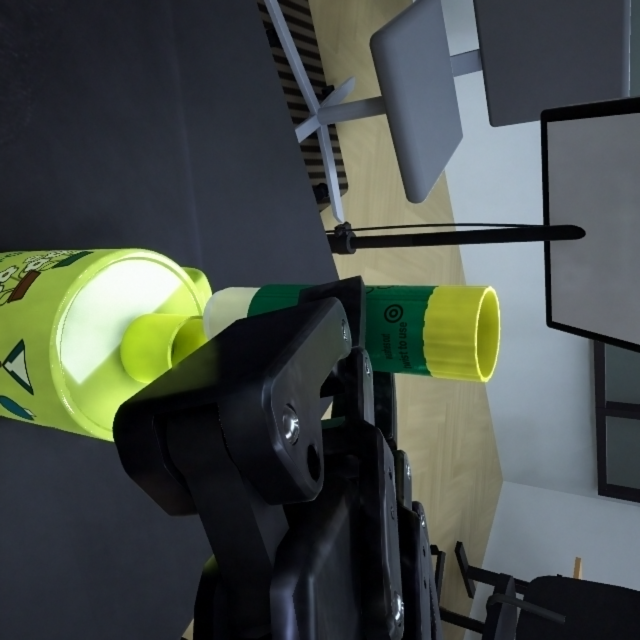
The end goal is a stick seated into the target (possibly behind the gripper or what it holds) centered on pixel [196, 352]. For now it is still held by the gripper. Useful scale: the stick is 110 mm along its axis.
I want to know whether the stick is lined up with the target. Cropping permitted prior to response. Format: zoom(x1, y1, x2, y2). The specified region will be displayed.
zoom(120, 160, 490, 530)
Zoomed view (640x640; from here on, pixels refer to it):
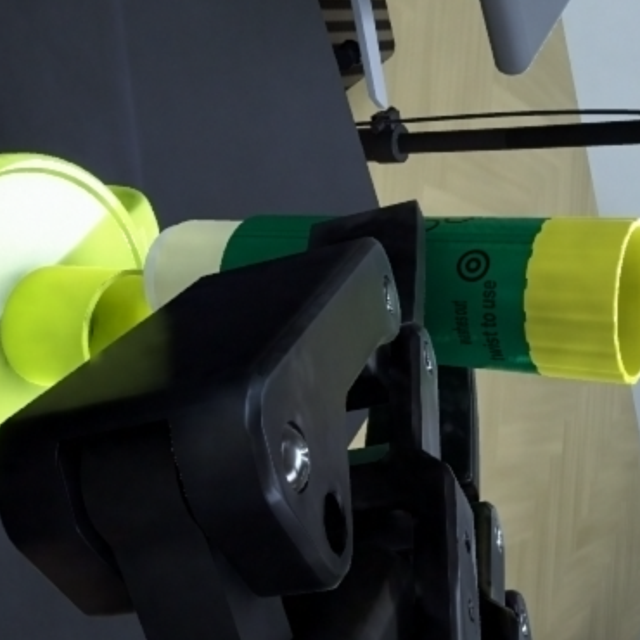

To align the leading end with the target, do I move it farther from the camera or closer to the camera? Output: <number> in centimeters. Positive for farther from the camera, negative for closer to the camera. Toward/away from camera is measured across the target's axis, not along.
-0.80

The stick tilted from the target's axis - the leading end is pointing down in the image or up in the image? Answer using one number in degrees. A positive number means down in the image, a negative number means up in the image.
0

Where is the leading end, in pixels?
(177, 275)

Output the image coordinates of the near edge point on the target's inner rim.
(87, 331)

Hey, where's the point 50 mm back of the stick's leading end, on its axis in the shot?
(354, 285)

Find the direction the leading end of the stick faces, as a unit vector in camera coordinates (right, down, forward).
[-0.85, -0.04, 0.52]

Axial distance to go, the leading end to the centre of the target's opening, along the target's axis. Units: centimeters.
0.55 cm

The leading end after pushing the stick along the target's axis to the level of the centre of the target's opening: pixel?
(160, 275)
